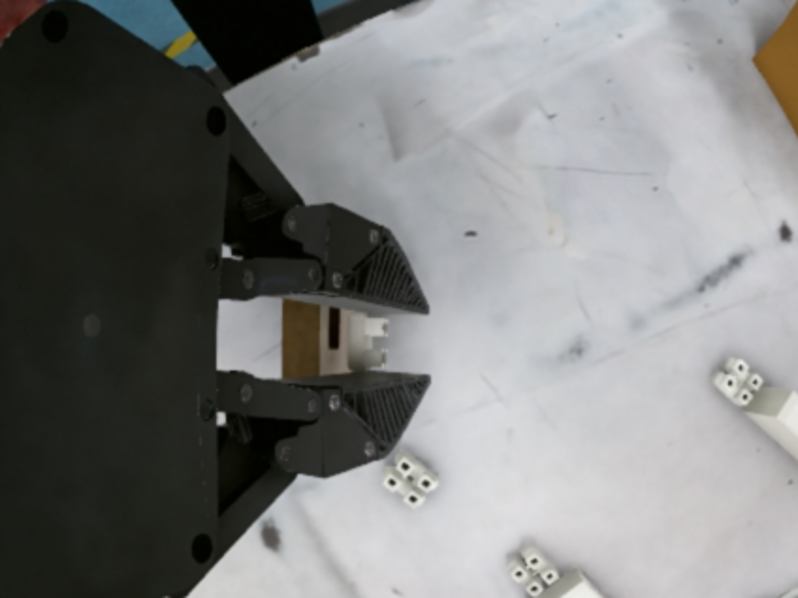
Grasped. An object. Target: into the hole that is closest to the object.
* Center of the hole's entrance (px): [334, 317]
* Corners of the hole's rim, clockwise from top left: [329, 281], [341, 287], [339, 349], [328, 350]
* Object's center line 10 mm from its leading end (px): [375, 342]
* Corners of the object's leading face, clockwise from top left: [347, 311], [355, 314], [354, 369], [346, 371]
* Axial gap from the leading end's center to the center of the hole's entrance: 6.2 mm
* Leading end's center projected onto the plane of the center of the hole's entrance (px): [335, 341]
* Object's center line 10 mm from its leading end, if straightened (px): [375, 342]

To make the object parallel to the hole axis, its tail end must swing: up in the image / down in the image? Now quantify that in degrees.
Up, 1°

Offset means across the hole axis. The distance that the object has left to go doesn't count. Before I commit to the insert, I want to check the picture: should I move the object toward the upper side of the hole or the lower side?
Move it toward the upper side in the picture.

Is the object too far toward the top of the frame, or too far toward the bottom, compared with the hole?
Too far toward the bottom

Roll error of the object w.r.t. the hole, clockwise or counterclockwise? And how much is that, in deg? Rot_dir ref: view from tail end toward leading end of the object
Clockwise, 1°

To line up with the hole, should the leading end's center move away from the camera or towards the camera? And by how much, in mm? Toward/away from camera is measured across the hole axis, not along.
Can't tell exactly from this view: probably between 15.0 mm towards and 1.0 mm towards. I'd look again from closer, or from another side.

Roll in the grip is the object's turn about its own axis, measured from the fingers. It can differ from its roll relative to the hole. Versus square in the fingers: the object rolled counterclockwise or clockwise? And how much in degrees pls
0°
